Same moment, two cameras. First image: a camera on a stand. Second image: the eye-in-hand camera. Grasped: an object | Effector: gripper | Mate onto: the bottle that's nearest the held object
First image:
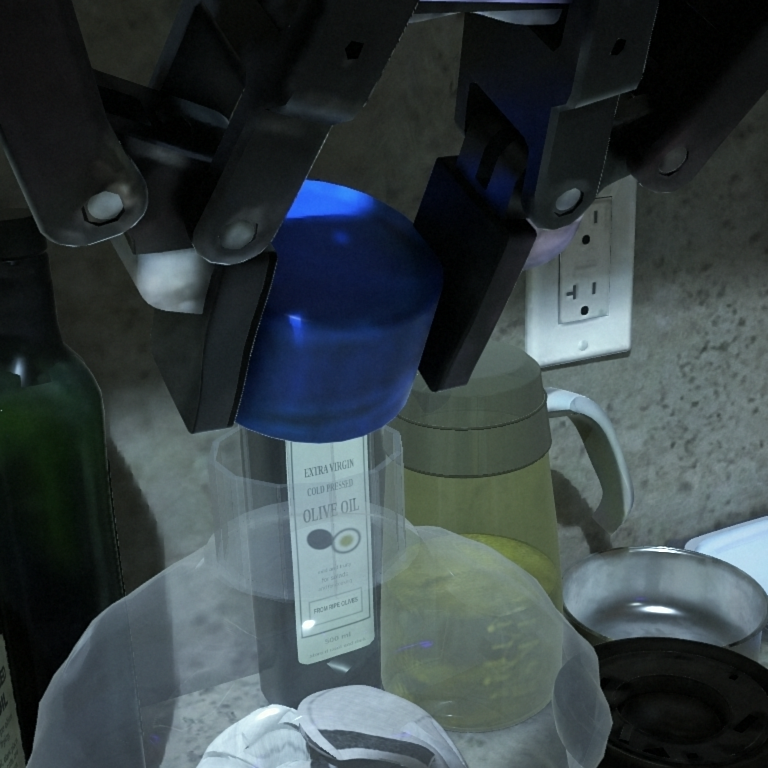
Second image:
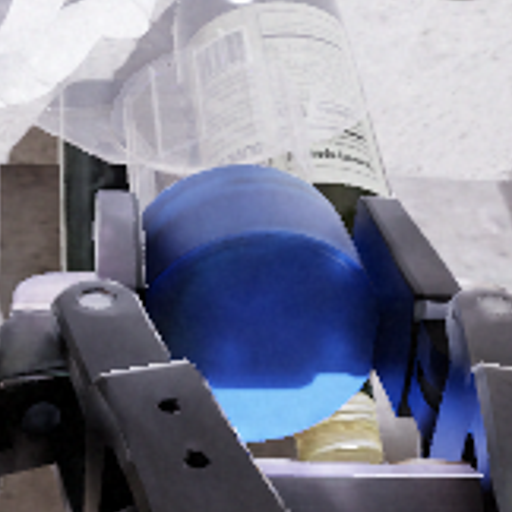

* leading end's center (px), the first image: (297, 363)
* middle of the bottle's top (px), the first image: (306, 446)
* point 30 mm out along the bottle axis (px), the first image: (296, 289)
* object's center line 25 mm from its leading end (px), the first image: (322, 251)
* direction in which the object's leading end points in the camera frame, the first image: [-0.22, 0.73, 0.64]
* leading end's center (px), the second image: (234, 263)
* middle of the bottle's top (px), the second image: (222, 193)
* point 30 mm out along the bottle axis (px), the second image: (240, 327)
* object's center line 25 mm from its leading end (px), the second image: (254, 341)
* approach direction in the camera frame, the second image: [-0.06, -0.83, 0.56]
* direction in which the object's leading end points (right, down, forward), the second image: [-0.04, -0.50, 0.87]
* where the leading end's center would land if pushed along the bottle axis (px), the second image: (224, 194)
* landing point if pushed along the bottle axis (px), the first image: (302, 446)

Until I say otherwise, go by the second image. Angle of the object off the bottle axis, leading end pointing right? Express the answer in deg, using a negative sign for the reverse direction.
-3

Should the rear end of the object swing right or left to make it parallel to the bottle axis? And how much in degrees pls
left, 3°

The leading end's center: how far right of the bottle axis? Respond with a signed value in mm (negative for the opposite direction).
0

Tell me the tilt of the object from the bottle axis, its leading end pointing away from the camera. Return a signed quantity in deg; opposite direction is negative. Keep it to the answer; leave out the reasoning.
26
